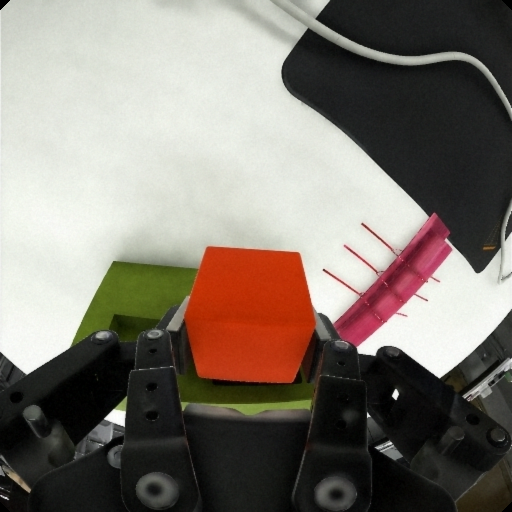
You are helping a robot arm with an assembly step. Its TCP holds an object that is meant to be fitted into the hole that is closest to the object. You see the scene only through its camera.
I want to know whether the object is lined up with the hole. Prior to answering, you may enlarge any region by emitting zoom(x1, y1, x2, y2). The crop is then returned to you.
zoom(130, 230, 340, 440)
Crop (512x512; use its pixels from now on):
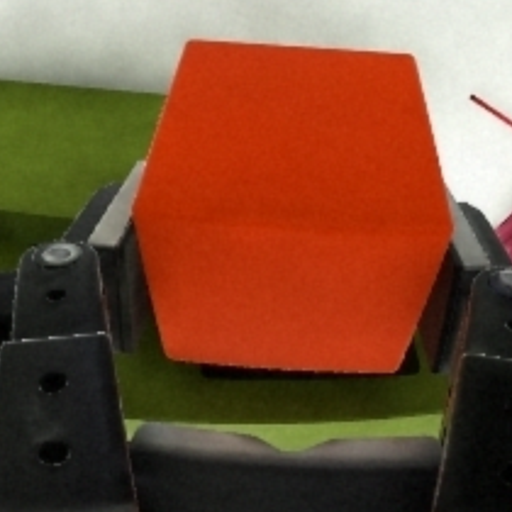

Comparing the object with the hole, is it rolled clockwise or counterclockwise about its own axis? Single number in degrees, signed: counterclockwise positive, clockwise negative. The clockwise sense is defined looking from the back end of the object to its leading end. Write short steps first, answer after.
Across its leading end, its midline runs from (181, 270) to (390, 283)
Matched to the hole, that would run from (180, 280) to (388, 273)
So it's rolled about 7° clockwise
So: -7

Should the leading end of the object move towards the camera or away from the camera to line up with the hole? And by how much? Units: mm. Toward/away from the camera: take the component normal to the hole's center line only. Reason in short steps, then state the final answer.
Leading end at (286, 279), hole at (303, 288)
Gap along the axis ≈ 7.5 mm
Pushed straight in, it lands at (281, 296)
Its miss has a component of 13.2 px towards the camera
Scale that way ≈ 3.25 px/mm
Offset = 13.2 / 3.25 = 4.1 mm
So: away, 4.1 mm

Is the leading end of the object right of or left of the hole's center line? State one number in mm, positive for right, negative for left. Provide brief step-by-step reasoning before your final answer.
Leading end at (286, 279), hole at (303, 288)
Gap along the axis ≈ 7.5 mm
Pushed straight in, it lands at (281, 296)
Its miss has a component of 19.4 px left
Scale that way ≈ 4.07 px/mm
Offset = 19.4 / 4.07 = 4.8 mm
So: -4.8

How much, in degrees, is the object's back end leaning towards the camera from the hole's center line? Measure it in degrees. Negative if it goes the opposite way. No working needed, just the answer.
2

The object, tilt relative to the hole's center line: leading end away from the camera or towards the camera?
away

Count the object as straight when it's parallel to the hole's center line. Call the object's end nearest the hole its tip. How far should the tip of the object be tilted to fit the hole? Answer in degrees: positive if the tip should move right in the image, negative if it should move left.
-6°

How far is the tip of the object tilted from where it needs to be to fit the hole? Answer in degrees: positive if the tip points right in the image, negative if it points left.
+6°
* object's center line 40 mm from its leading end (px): (295, 156)
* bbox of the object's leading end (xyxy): [164, 195, 398, 375]
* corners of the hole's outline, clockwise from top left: (202, 208), (382, 215), (422, 374), (200, 378)
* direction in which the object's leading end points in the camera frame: [-0.07, 0.83, 0.56]
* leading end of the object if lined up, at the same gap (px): (309, 271)
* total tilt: 6°
